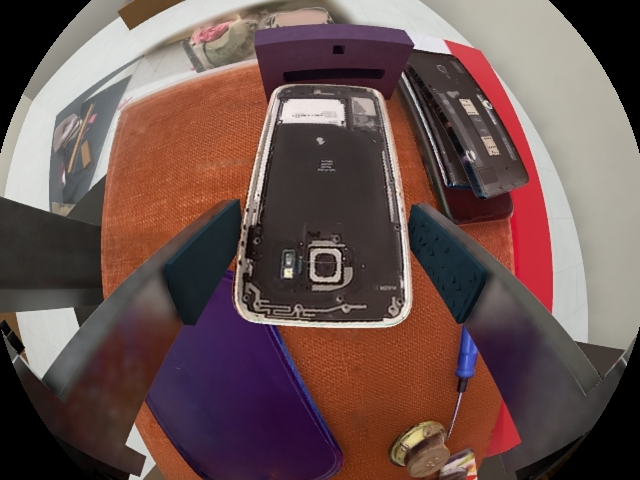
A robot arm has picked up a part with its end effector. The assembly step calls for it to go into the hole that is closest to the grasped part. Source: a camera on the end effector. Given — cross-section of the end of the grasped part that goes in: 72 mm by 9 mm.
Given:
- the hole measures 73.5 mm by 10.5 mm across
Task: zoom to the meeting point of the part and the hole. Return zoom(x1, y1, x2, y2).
zoom(130, 50, 500, 420)
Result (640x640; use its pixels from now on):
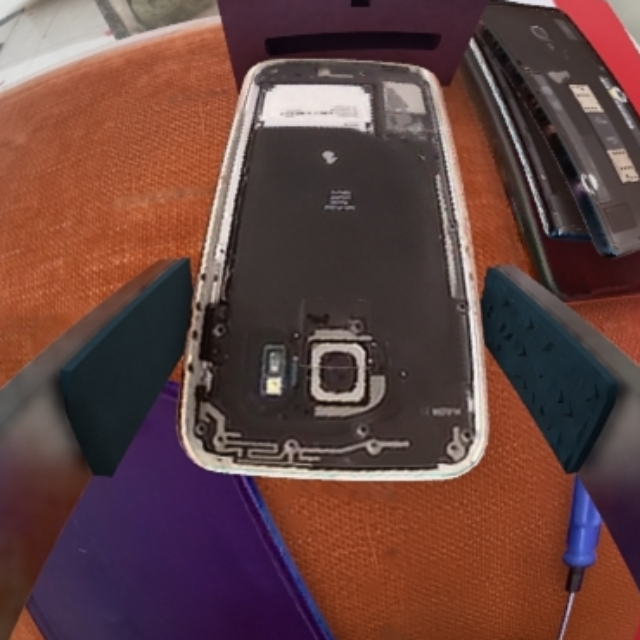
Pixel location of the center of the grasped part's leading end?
(343, 67)
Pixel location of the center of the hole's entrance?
(355, 40)
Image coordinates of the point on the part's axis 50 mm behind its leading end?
(341, 154)
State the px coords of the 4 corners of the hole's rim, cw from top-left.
(264, 38), (442, 34), (436, 50), (266, 56)
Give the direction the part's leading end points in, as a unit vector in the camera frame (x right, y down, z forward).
[0.03, -0.95, 0.32]
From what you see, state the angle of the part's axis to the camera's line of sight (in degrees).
33°
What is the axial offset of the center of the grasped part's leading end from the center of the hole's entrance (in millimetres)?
16.0 mm
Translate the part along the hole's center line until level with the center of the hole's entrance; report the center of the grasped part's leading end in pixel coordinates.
(336, 42)
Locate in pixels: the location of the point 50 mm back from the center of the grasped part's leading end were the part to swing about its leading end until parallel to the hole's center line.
(367, 172)
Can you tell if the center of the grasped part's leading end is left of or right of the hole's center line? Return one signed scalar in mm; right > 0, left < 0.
-7.6
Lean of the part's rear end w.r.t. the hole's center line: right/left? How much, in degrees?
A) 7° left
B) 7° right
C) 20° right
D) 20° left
A
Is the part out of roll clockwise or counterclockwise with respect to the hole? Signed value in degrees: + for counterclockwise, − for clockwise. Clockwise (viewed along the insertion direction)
1
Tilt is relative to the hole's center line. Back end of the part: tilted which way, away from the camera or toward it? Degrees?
Toward the camera, 14°
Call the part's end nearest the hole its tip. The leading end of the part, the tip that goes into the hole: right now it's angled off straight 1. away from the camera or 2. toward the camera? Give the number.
1
